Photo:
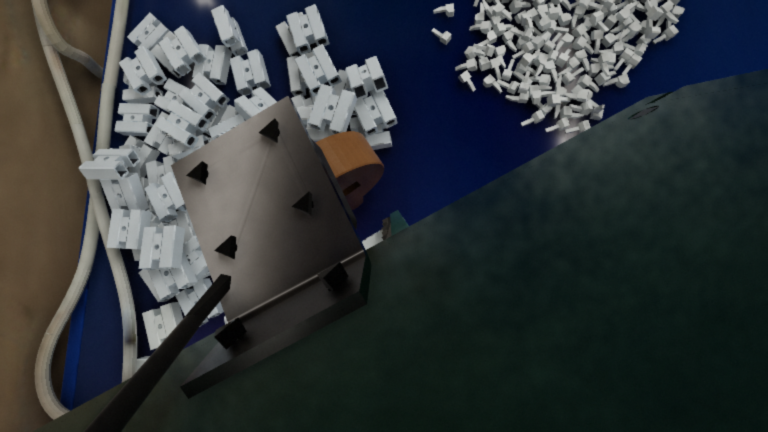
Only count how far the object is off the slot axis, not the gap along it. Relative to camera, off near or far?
Far

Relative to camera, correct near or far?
Near

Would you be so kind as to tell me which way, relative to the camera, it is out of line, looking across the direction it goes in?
Away from the camera

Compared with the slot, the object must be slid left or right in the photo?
Left

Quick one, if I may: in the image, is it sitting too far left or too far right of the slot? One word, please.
right

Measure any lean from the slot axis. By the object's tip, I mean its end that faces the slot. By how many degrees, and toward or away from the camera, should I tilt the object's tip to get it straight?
7 degrees, toward the camera.

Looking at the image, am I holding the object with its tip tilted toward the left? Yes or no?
No

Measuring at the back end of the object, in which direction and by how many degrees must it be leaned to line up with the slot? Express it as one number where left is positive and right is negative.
-5°

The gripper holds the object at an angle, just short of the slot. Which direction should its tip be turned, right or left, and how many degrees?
Left, 5 degrees
